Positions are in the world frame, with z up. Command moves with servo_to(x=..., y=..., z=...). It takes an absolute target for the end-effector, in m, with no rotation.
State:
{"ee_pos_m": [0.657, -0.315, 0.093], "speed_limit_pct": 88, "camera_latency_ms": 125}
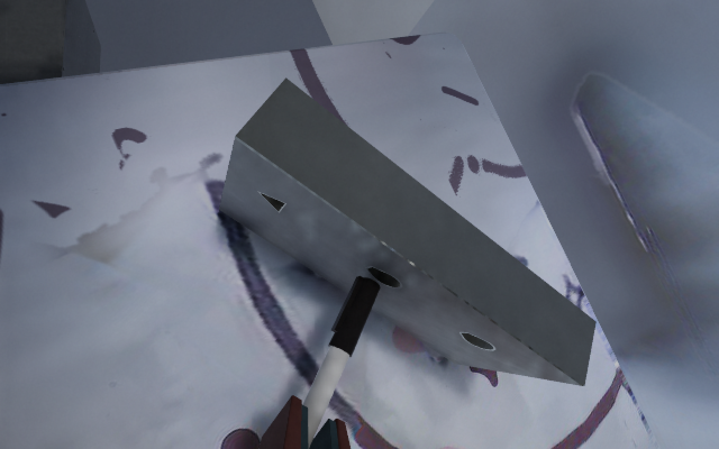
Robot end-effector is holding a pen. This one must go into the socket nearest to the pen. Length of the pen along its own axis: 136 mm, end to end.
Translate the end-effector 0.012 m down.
servo_to(x=0.657, y=-0.315, z=0.081)
